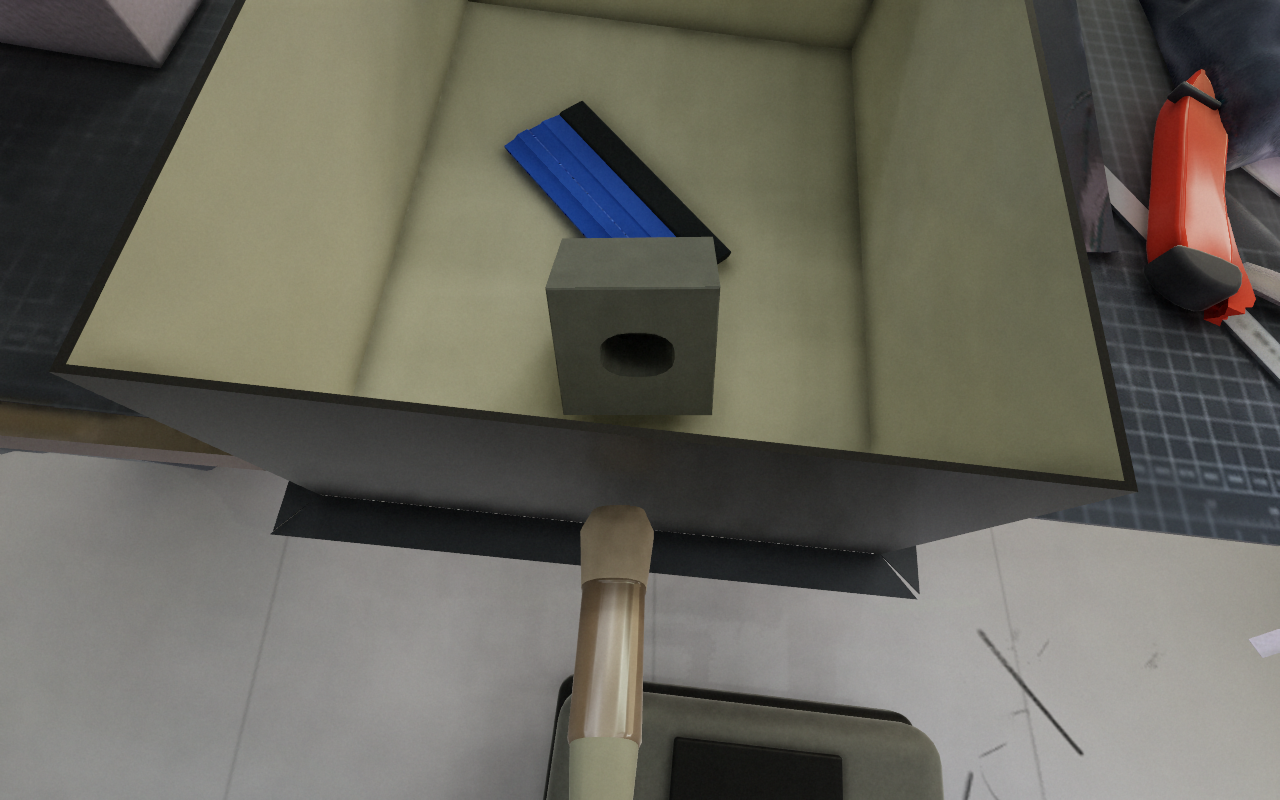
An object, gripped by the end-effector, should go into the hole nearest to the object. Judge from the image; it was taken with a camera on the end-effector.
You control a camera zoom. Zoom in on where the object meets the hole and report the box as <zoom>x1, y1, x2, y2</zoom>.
<zoom>270, 170, 900, 800</zoom>
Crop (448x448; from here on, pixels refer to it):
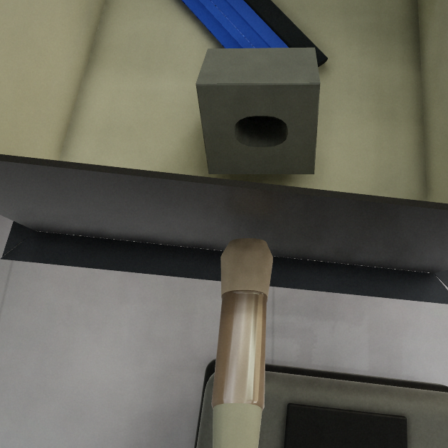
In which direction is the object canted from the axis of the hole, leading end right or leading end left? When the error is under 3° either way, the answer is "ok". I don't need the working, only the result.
ok
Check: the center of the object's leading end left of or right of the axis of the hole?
Left
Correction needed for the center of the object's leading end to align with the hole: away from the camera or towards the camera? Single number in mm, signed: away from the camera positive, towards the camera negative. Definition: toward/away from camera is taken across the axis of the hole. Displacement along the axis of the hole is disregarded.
-6.4
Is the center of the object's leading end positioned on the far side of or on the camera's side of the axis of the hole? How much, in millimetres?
Far side, 6.4 mm
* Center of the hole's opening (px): (260, 132)
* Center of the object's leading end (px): (247, 244)
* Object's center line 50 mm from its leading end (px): (237, 415)
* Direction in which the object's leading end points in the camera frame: [0.02, -0.62, 0.79]
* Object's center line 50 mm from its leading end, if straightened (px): (233, 416)
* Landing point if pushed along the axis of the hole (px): (256, 144)
